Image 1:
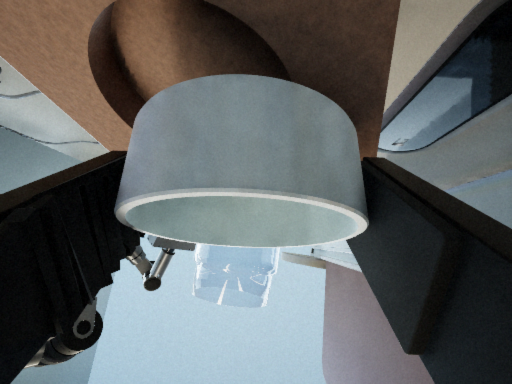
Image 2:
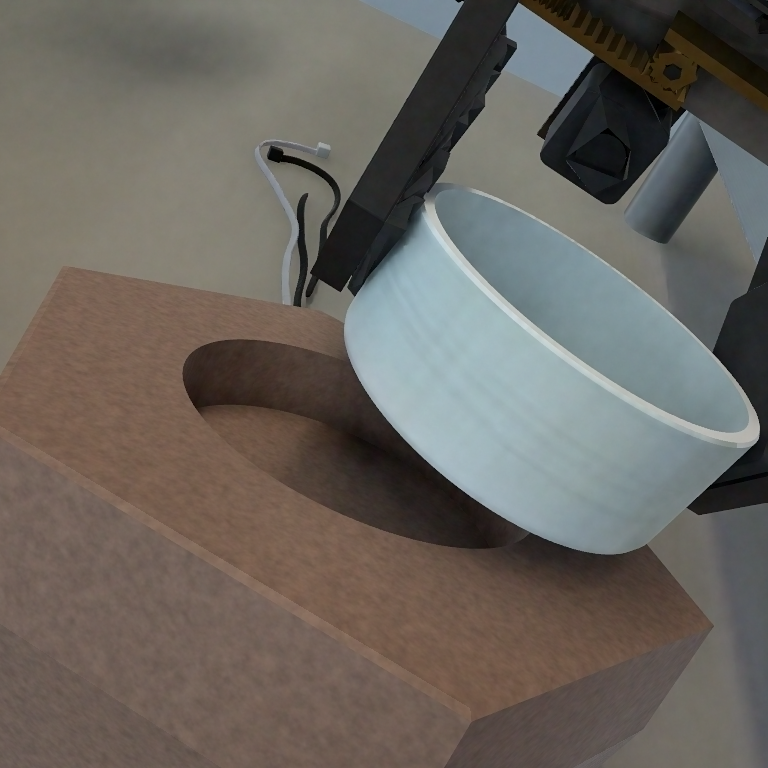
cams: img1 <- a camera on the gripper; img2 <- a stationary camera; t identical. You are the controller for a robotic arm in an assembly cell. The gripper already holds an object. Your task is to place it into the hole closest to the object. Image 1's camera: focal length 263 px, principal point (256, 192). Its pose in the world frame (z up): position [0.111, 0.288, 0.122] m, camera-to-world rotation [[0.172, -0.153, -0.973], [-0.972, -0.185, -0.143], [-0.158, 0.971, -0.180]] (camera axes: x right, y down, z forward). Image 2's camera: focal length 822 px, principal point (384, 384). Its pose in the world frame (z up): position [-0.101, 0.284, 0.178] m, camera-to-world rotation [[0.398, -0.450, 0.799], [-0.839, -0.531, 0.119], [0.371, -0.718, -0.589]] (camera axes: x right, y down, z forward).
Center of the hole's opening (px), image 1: (196, 107)
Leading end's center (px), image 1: (246, 149)
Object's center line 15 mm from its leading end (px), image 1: (244, 192)
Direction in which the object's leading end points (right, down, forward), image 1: [0.03, -0.94, 0.34]
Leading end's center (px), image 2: (500, 413)
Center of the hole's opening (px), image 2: (365, 430)
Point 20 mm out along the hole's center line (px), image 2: (409, 338)
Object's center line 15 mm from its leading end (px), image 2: (548, 352)
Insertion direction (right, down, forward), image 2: [-0.41, 0.86, 0.30]
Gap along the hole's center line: 14 mm
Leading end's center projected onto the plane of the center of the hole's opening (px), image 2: (466, 477)
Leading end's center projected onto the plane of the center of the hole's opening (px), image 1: (254, 118)
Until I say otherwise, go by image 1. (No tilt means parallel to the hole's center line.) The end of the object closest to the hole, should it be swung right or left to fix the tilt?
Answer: It should be swung right.
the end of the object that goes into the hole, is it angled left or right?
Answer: left
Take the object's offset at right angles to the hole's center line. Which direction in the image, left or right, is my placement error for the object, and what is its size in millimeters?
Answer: Right, 21 mm
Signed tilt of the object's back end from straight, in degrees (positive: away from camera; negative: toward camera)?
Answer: +6.5°
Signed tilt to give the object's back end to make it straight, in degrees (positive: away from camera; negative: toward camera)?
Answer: -6.5°
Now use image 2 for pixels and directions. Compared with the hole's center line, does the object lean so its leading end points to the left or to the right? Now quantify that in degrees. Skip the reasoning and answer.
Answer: 9.2° left
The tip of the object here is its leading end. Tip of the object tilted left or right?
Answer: Left
